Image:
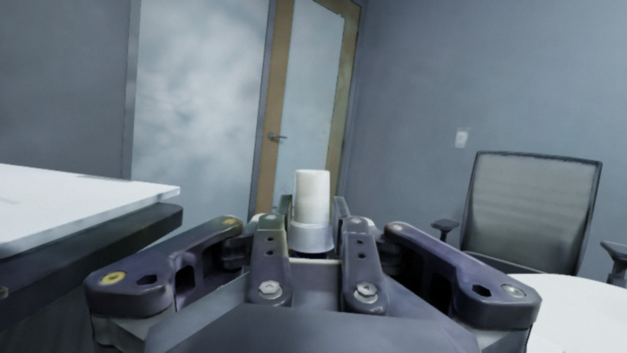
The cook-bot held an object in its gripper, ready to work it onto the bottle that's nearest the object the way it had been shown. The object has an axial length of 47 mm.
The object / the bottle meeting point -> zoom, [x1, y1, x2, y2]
[250, 170, 390, 310]
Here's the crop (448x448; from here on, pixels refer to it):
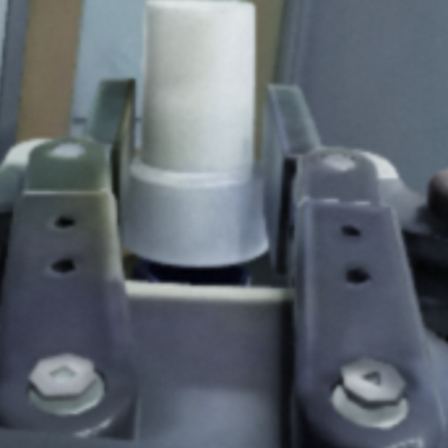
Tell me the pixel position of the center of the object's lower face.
(195, 241)
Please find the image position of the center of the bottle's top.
(193, 268)
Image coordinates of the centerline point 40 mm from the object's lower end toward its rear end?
(199, 38)
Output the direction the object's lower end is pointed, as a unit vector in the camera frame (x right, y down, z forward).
[-0.02, 1.00, 0.07]
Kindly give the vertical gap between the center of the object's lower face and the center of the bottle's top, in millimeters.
3.9 mm
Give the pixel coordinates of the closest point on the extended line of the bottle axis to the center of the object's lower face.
(195, 249)
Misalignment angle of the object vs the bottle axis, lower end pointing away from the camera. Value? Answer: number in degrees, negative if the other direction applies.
-1
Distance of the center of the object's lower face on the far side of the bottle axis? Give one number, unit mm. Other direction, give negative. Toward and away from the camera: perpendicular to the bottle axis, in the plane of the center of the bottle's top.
4.2
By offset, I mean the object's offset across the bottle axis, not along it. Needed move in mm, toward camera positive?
4.2 mm
